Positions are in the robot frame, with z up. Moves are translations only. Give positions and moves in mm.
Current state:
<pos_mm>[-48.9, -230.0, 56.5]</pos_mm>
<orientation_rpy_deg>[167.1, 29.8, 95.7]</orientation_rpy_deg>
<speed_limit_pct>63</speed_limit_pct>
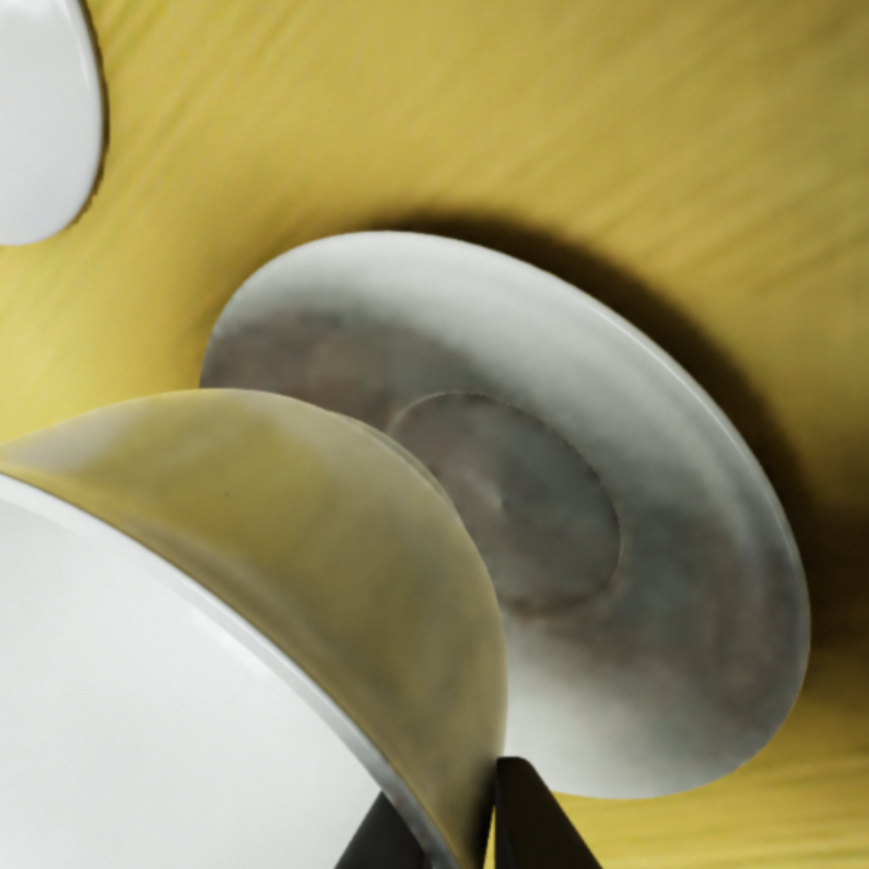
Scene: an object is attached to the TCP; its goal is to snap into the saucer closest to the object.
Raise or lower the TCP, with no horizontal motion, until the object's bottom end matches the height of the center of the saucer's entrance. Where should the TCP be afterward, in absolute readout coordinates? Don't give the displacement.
[-48.9, -230.0, 45.6]
